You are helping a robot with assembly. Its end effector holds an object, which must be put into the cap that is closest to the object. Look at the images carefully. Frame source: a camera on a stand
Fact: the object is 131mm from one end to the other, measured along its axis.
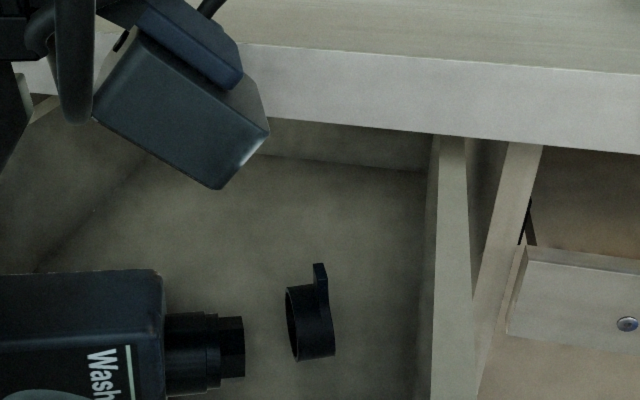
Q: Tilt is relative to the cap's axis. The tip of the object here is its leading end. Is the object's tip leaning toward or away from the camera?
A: It's leaning away from the camera.

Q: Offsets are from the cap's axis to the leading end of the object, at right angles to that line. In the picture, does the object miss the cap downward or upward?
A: It misses downward in the picture.

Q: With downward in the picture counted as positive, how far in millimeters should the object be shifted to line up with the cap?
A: -6.2 mm

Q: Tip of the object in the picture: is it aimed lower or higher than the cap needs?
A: lower

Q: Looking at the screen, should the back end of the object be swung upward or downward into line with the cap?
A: downward

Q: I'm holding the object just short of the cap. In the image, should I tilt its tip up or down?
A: Up
